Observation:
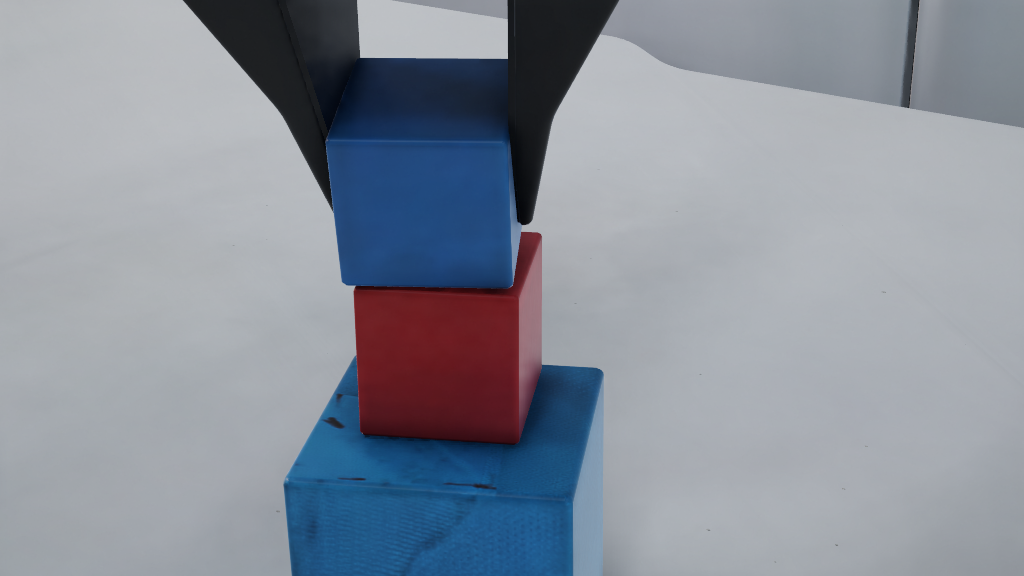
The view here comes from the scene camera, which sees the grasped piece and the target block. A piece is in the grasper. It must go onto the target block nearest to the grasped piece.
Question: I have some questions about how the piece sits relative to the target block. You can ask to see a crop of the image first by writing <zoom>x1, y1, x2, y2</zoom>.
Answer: <zoom>190, 0, 540, 350</zoom>
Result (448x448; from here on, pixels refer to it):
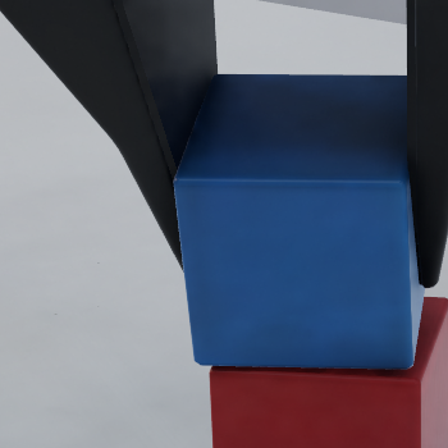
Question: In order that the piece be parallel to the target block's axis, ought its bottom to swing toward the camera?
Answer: yes
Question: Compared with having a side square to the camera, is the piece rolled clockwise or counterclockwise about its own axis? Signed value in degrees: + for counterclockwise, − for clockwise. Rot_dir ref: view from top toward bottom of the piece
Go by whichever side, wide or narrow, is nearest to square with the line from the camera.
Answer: -10
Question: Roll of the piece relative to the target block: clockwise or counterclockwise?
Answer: counterclockwise
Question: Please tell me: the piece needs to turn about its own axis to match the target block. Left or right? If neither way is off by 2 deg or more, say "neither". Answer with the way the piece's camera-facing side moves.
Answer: left
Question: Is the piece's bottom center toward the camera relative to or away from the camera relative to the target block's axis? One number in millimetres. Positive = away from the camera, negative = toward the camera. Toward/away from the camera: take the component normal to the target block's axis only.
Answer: 0.6
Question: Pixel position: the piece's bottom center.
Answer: (316, 308)
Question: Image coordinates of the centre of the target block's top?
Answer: (334, 331)
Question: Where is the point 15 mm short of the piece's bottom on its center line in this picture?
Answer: (309, 215)
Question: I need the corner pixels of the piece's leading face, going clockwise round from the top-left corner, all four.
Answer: (228, 251), (431, 253), (414, 372), (193, 368)
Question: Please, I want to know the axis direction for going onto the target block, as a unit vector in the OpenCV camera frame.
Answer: [0.01, 0.91, 0.41]
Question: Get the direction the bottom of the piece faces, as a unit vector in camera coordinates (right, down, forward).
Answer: [0.04, 0.81, 0.58]
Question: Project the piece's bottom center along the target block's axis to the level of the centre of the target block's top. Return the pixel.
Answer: (317, 329)
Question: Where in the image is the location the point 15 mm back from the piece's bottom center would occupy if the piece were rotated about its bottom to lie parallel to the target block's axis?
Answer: (313, 205)
